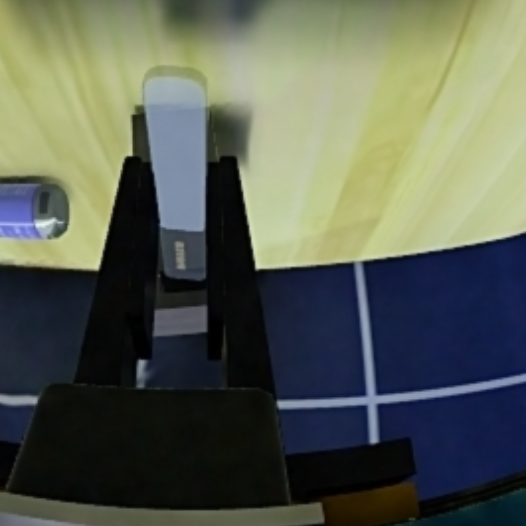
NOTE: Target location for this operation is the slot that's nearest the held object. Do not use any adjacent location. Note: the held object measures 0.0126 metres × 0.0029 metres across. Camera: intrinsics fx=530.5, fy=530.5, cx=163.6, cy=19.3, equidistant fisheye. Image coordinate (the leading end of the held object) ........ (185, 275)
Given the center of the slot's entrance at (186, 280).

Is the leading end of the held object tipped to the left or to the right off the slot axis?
left

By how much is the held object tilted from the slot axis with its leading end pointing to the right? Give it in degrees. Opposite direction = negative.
-2

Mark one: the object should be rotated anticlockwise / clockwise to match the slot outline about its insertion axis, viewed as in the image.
anticlockwise

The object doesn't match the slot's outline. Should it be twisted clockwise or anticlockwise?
anticlockwise

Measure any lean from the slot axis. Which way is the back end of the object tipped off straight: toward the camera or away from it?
The back end is tipped away from the camera.

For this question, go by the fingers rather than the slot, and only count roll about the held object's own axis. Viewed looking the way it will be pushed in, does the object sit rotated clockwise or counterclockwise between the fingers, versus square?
clockwise

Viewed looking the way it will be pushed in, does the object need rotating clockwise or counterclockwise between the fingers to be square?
counterclockwise
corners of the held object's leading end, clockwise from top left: (166, 269), (205, 273), (204, 281), (165, 277)
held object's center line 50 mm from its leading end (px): (180, 189)
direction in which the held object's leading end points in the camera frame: [0.05, 0.79, 0.61]
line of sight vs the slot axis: 17°
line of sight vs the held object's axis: 25°
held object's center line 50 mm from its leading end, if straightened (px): (177, 213)
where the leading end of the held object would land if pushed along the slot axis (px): (186, 279)
